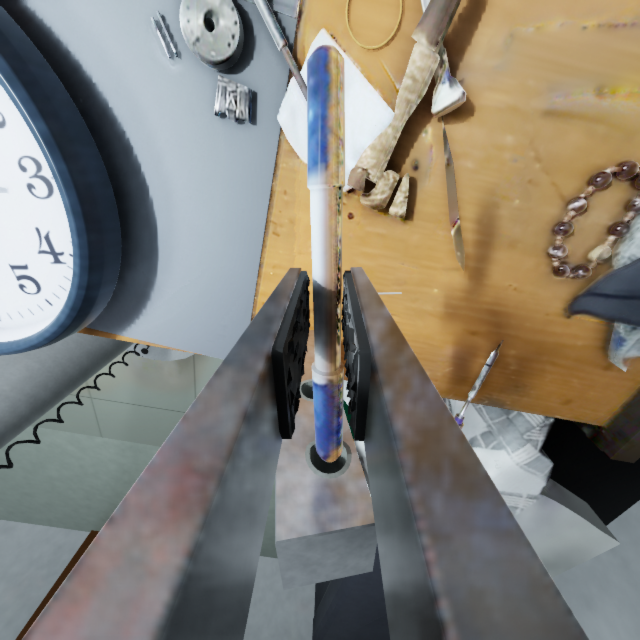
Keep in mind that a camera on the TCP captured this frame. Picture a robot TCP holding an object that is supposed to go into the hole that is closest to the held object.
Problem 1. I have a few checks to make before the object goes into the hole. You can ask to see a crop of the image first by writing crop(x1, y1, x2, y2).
crop(240, 360, 390, 510)
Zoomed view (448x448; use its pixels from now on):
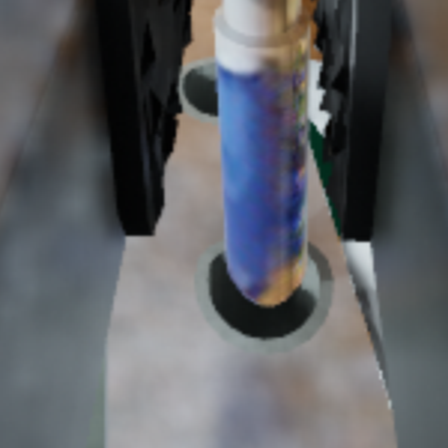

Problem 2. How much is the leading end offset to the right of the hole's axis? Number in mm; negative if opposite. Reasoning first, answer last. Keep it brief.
Leading end at [266, 283], hole at [262, 283]
Gap along the axis ≈ 4.6 mm
Pushed straight in, it lands at [266, 303]
Its miss has a component of 3.2 px to the right
Scale that way ≈ 6.46 px/mm
Offset = 3.2 / 6.46 = 0.5 mm
=> 0.5

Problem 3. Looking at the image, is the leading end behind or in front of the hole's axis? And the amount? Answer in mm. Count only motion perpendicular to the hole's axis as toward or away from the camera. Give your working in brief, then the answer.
Leading end at [266, 283], hole at [262, 283]
Gap along the axis ≈ 4.6 mm
Pushed straight in, it lands at [266, 303]
Its miss has a component of 20.6 px toward the viewer
Scale that way ≈ 5.93 px/mm
Offset = 20.6 / 5.93 = 3.5 mm
=> 3.5 mm in front

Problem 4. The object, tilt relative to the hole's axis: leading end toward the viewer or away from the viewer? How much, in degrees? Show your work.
Leading end at [266, 283]
30 mm back along its center line: [264, 122]
If it were straight, that would be at [265, 133]
The difference has a component of 12.2 px away from the viewer
At about 5.43 px/mm, that's 12.2 / 5.43 = 2.2 mm
Its tail end leans asin(2.2 / 30) = 4° that way, so its leading end points toward the viewer
=> 4 degrees toward

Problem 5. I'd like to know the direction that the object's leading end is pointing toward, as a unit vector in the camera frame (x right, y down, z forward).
[0.02, 0.92, 0.38]
